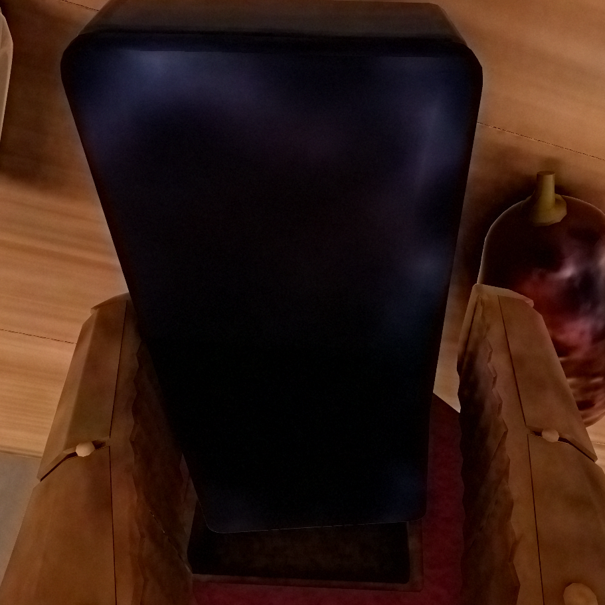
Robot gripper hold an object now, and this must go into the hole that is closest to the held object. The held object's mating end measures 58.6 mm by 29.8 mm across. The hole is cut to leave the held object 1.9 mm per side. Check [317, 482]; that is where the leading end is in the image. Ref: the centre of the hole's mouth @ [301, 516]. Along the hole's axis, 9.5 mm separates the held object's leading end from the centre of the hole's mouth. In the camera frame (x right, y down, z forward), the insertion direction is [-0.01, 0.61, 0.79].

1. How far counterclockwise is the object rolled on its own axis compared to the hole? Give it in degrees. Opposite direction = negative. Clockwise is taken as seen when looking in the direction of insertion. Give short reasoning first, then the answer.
Across its leading end, its midline runs from [217, 488] to [415, 476]
Matched to the hole, that would run from [219, 479] to [416, 484]
So it's rolled about 6° counterclockwise
Answer: +6

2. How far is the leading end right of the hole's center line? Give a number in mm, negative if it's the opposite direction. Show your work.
Leading end at [317, 482], hole at [301, 516]
Gap along the axis ≈ 9.5 mm
Pushed straight in, it lands at [317, 493]
Its miss has a component of 18.5 px right
Scale that way ≈ 3.41 px/mm
Offset = 18.5 / 3.41 = 5.4 mm
Answer: +5.4

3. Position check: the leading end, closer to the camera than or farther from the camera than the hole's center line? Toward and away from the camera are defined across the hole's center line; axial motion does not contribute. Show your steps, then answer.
Leading end at [317, 482], hole at [301, 516]
Gap along the axis ≈ 9.5 mm
Pushed straight in, it lands at [317, 493]
Its miss has a component of 20.5 px farther from the camera
Scale that way ≈ 3.4 px/mm
Offset = 20.5 / 3.4 = 6.0 mm
Answer: Farther

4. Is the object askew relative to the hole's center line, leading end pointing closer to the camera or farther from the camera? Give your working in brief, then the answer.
If it were straight, the object would be seen about 20° from end-on
It's seen about 34° from end-on
Its rear end leans 34 - 20 = 14° farther from the camera, so its leading end points closer to the camera
Answer: Closer

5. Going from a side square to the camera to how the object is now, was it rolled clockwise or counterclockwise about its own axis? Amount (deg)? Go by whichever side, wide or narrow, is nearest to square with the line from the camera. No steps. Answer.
2° clockwise

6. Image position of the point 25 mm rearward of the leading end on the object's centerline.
[313, 426]

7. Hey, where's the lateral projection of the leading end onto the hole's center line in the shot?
[299, 505]
